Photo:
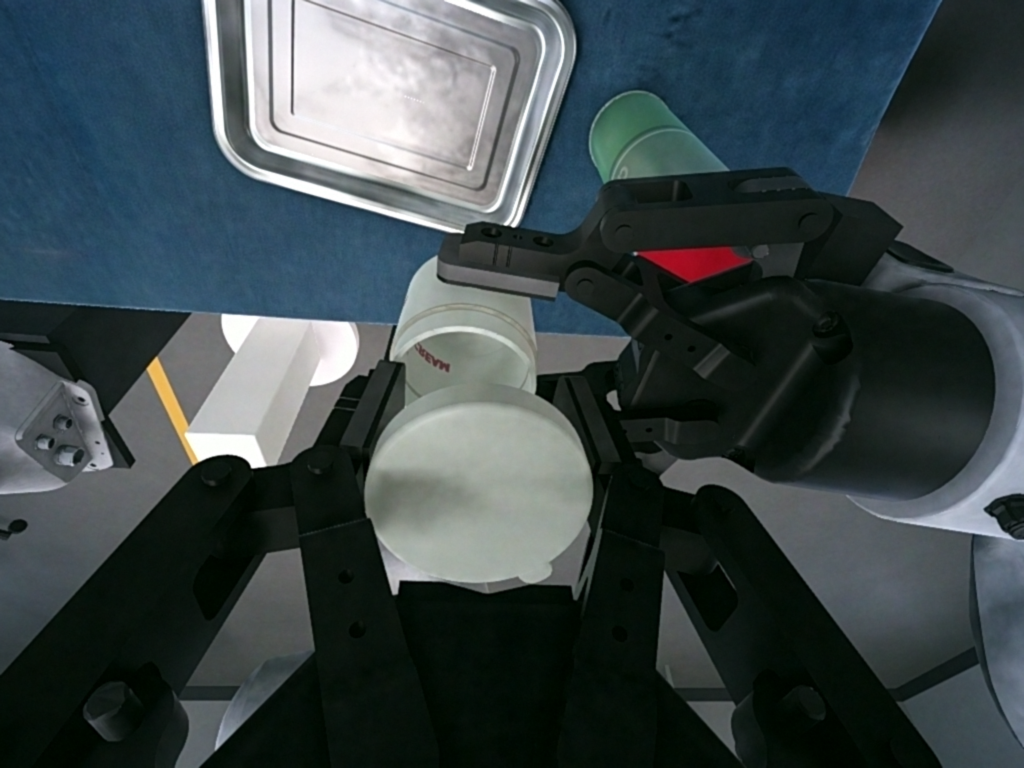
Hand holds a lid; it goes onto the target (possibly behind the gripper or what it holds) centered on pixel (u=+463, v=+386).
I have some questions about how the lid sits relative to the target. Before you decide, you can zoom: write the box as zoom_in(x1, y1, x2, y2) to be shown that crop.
zoom_in(350, 260, 750, 660)
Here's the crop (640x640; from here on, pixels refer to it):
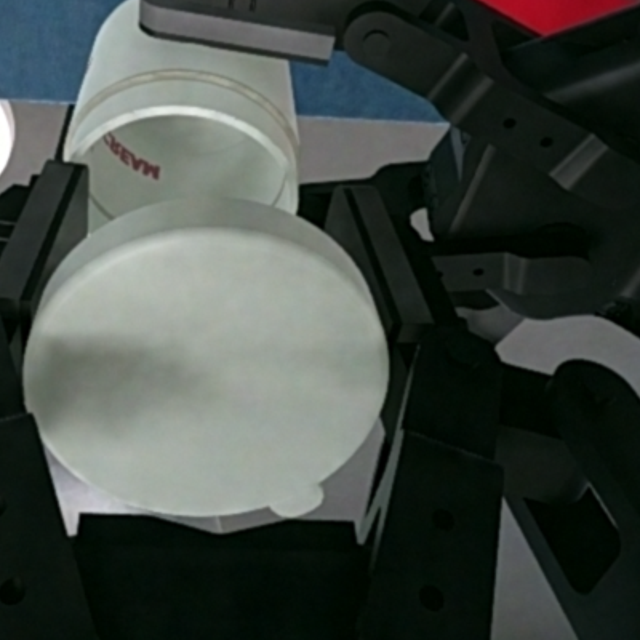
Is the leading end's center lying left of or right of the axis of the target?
Right
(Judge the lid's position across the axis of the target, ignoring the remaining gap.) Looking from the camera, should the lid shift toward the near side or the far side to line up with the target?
Far side
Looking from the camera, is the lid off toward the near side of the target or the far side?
Near side
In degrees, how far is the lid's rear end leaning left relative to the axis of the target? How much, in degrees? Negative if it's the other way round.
-1.5
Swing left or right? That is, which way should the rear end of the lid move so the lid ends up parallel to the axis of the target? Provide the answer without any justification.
Left
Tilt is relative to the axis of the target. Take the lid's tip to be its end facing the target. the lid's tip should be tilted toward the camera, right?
yes
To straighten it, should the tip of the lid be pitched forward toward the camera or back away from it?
The tip should be pitched forward toward the camera.
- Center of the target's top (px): (181, 202)
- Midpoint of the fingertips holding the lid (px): (209, 222)
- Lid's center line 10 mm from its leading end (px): (209, 389)
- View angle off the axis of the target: 42.7 degrees
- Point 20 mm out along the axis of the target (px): (175, 280)
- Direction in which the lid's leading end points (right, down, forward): [-0.07, -0.46, 0.89]
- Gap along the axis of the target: 36.2 mm
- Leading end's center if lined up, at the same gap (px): (169, 356)
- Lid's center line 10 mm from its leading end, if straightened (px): (206, 401)
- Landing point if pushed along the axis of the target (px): (213, 192)
